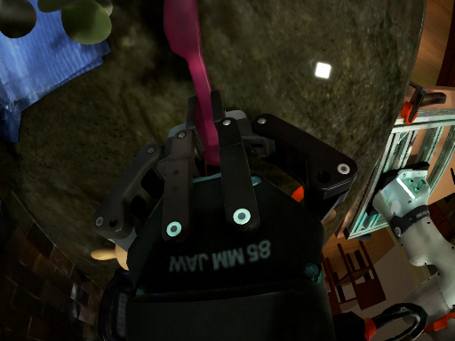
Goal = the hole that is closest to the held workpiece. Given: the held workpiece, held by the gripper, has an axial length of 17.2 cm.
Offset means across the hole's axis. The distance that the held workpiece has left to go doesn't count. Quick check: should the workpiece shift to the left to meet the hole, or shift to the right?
It should shift to the left.

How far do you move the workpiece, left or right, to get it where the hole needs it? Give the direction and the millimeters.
9.6 mm left

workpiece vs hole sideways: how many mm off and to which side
9.6 mm, right

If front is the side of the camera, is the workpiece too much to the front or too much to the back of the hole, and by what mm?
Too much to the front, 4.4 mm.

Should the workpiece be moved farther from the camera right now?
Yes

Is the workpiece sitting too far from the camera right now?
No
